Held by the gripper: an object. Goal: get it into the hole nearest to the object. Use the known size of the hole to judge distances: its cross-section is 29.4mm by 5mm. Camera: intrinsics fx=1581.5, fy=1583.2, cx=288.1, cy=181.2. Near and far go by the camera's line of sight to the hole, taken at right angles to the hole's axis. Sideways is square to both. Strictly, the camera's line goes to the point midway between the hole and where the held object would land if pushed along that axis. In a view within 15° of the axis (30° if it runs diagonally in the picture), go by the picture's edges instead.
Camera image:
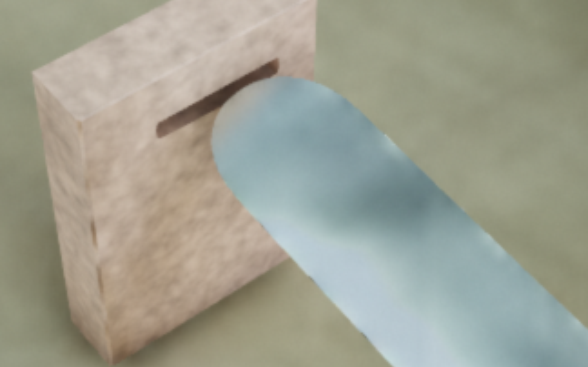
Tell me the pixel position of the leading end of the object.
(237, 92)

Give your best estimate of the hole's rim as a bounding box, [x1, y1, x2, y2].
[156, 58, 279, 137]

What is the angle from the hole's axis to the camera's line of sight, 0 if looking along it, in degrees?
56

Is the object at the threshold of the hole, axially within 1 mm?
No

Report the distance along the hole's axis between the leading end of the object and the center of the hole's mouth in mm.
2.9 mm

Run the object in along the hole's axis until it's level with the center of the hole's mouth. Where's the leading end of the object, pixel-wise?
(228, 83)

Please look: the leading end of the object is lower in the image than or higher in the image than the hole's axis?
Higher

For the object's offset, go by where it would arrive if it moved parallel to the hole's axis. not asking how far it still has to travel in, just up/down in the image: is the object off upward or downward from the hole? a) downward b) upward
b

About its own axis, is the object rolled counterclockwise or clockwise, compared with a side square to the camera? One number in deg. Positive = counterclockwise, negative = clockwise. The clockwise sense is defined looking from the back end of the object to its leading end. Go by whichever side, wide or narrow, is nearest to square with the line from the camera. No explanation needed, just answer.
-15

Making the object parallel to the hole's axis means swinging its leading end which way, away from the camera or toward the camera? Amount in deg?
1° toward

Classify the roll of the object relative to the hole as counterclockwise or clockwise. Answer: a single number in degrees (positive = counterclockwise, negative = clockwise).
14

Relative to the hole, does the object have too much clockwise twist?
No.

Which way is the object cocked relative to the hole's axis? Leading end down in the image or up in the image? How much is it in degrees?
1° up

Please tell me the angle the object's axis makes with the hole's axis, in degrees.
1
